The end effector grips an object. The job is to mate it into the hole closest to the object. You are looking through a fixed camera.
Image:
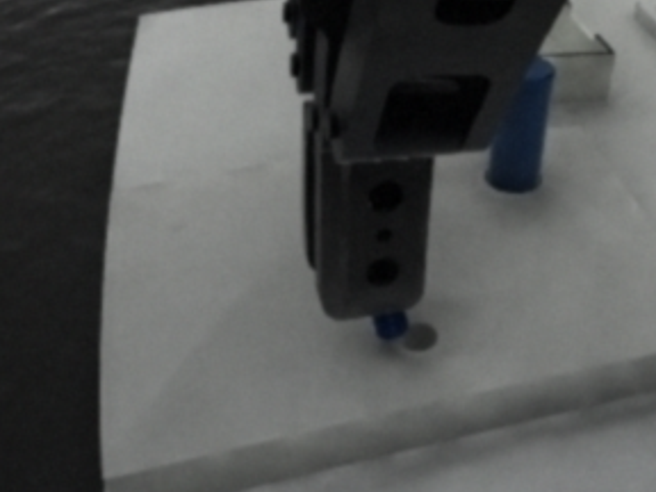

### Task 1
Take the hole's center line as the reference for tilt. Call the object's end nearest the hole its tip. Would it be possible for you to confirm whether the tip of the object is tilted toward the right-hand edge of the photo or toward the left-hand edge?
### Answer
It is tilted toward the right-hand edge.
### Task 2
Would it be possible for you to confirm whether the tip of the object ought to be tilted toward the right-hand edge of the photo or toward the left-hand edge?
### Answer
It ought to be tilted toward the left-hand edge.
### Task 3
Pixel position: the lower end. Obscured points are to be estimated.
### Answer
[393, 329]
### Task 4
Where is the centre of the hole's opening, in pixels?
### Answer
[418, 336]
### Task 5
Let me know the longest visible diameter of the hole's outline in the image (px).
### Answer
39 px
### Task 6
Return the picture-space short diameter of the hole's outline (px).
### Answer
27 px
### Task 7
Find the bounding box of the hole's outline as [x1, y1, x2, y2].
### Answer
[398, 322, 437, 350]
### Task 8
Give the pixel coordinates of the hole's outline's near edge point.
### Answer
[418, 350]
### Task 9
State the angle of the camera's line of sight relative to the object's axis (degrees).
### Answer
52°
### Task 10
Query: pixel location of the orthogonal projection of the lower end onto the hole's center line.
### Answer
[418, 332]
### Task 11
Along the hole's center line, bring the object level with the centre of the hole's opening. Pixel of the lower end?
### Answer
[393, 333]
